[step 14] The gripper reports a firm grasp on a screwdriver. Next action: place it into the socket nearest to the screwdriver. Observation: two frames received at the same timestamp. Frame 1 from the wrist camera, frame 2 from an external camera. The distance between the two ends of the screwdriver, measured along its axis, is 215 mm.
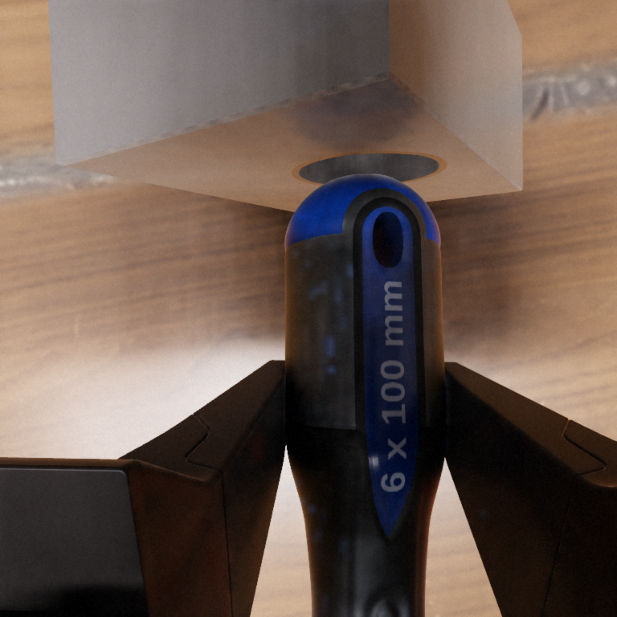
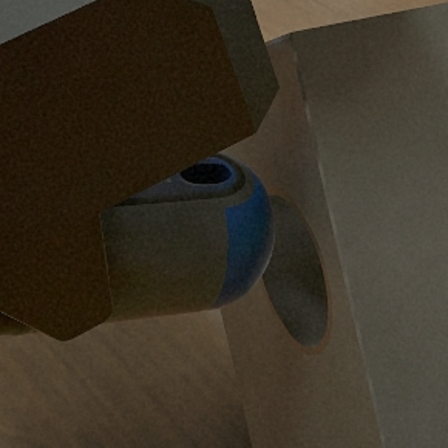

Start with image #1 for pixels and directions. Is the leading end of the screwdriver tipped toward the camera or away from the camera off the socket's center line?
away
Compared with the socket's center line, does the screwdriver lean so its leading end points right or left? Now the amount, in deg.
0°
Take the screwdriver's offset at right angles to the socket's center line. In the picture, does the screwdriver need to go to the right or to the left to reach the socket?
It needs to go to the right.
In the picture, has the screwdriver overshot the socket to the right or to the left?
It has overshot to the left.
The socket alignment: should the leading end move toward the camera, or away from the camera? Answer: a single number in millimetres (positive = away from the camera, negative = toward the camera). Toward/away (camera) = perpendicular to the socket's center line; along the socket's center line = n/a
13
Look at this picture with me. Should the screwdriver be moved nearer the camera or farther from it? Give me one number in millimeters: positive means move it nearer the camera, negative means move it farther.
-13 mm
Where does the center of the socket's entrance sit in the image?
(368, 171)
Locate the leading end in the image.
(360, 183)
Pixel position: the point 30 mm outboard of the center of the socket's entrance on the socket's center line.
(370, 291)
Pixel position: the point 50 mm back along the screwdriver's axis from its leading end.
(364, 408)
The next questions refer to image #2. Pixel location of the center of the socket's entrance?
(289, 271)
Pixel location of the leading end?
(262, 223)
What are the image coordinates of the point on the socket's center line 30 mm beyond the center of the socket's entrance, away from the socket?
(162, 309)
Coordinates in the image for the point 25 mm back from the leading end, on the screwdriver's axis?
(153, 233)
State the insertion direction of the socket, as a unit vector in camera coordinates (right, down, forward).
[0.87, -0.22, 0.45]
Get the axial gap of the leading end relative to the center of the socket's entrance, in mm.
5 mm
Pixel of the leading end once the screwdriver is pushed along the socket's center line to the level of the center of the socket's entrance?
(284, 217)
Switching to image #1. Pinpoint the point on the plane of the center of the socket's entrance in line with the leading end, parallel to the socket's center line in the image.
(360, 159)
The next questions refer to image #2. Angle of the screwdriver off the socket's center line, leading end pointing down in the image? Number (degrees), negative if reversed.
9
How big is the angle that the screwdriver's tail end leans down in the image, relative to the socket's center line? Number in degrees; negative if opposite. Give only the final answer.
-9
